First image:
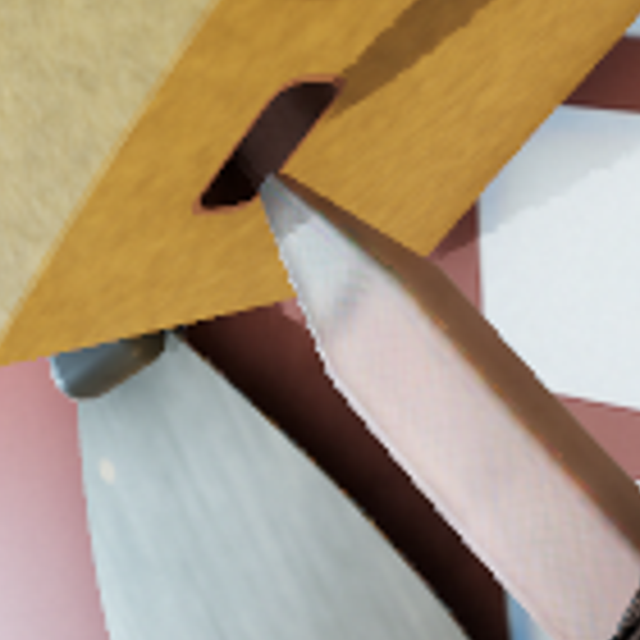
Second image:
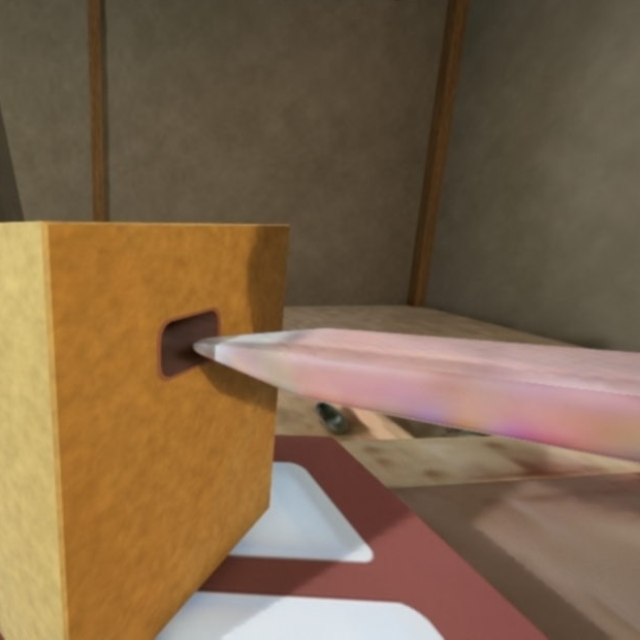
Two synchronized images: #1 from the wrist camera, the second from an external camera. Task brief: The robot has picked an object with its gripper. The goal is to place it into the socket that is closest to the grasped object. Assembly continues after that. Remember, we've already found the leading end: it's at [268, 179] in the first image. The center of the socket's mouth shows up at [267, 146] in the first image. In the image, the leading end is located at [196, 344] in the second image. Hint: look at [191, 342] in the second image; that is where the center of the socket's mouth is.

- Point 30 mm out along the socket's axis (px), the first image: [433, 356]
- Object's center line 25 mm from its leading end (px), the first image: [404, 346]
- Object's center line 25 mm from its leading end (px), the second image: [336, 363]
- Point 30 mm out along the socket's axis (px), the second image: [353, 380]
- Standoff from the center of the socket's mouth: 2.7 mm
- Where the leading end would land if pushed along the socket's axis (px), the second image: [185, 342]
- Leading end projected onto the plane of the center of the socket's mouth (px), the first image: [254, 161]
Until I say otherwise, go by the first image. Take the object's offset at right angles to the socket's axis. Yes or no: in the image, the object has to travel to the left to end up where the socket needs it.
No
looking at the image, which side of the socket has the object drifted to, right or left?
left
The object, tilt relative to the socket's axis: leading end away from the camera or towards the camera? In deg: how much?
6° away
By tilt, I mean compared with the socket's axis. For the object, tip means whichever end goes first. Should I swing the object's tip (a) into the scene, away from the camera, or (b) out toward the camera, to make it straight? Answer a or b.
b
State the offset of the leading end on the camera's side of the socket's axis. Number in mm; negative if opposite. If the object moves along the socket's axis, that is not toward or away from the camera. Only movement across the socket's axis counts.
-0.8
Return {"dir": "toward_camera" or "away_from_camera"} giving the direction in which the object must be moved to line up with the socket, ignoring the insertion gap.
{"dir": "toward_camera"}
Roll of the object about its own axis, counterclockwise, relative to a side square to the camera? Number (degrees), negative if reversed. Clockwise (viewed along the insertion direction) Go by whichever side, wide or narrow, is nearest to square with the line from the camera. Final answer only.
35
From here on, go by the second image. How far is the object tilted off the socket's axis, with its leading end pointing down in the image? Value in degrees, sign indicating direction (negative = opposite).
5
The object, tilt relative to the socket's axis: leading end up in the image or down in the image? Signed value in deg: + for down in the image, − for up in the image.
5
